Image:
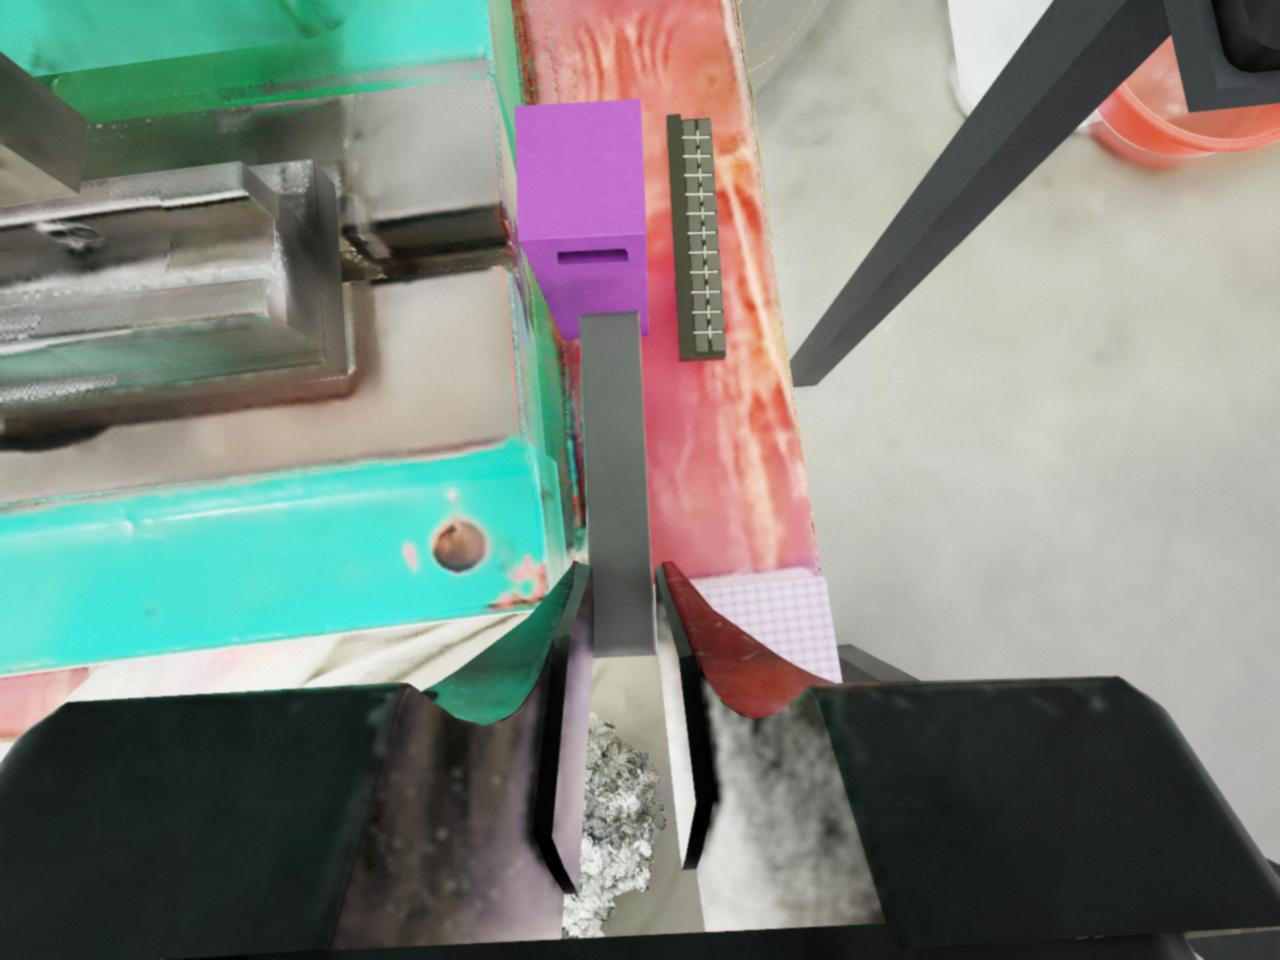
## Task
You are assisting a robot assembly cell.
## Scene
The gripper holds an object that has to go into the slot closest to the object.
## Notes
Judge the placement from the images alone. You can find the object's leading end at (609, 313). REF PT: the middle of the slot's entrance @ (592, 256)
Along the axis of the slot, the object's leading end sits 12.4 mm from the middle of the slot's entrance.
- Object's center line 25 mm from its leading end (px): (613, 399)
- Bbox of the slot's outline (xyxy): [555, 248, 628, 264]
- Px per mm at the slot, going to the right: 3.7
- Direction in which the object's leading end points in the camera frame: [-0.05, -0.99, 0.13]
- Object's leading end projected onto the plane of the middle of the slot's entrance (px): (607, 271)
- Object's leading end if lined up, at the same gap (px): (593, 301)

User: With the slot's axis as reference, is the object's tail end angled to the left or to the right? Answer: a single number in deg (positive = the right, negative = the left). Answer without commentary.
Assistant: 0

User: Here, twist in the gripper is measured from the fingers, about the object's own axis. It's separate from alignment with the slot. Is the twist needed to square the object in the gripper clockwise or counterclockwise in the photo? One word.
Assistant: clockwise

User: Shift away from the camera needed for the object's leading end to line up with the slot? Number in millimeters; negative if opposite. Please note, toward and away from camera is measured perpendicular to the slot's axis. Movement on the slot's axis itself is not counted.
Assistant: -8

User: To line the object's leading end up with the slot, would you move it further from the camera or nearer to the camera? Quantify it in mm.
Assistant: 8 mm nearer

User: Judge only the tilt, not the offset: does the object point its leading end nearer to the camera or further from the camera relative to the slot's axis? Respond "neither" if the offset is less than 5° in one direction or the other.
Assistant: neither
